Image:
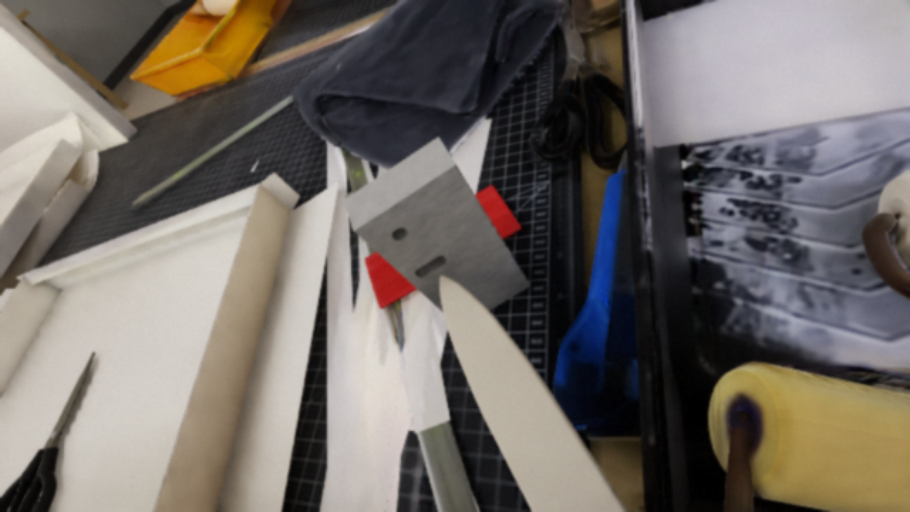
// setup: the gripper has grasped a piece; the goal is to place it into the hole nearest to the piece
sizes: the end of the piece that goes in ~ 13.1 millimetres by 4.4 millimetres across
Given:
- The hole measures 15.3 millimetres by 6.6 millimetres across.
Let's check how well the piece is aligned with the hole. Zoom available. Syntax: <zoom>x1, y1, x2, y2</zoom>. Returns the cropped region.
<zoom>330, 240, 480, 390</zoom>
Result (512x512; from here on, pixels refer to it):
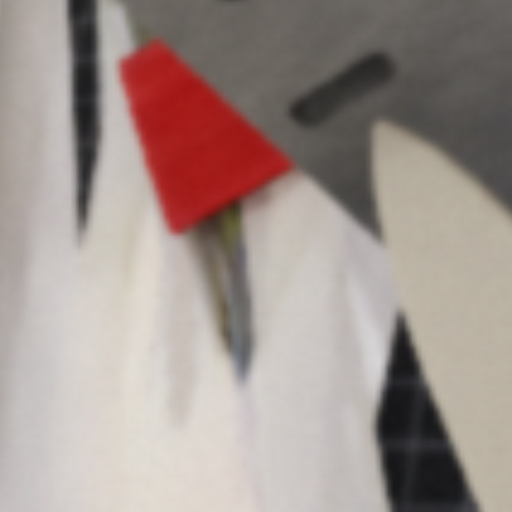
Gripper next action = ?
Tilt the piece's tail end 4° left, pivoting on its leading end. Turn it 2° clockwise, as seen from its tail end. Shift the piece 3 mm left and 4 mm to the near side. Then slide it straight in.
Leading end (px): (381, 123)
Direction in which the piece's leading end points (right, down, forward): [-0.41, -0.66, 0.63]
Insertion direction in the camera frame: [-0.34, -0.69, 0.64]
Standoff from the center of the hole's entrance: 4 mm
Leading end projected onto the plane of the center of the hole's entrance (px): (371, 101)
